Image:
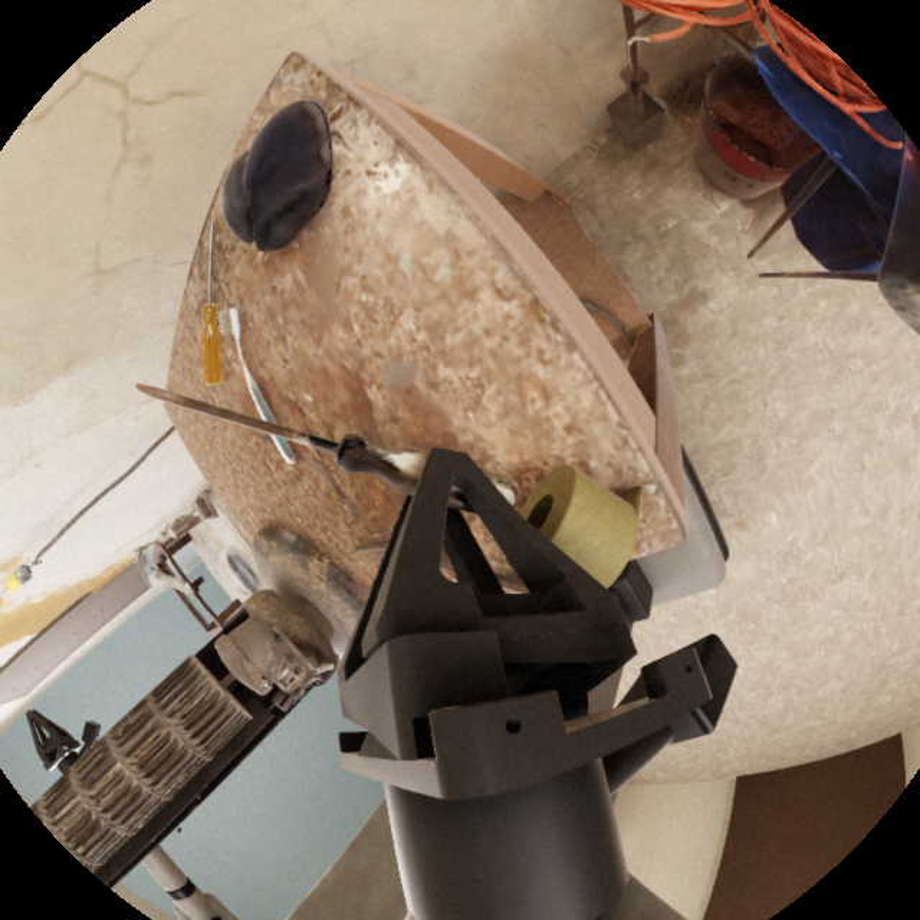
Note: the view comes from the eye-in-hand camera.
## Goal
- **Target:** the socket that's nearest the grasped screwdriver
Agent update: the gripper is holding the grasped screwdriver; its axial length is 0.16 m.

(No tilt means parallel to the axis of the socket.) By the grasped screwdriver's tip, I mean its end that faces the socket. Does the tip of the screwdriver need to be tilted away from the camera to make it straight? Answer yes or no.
no
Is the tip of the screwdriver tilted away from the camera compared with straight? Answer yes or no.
yes
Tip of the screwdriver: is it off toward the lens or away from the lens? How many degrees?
Away from the lens, 8°
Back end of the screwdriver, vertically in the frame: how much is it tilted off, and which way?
13°, down
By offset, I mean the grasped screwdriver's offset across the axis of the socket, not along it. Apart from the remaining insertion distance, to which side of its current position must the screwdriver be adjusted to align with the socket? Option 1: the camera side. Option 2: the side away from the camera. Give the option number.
1
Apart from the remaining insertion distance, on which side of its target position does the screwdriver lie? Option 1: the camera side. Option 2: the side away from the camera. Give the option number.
2
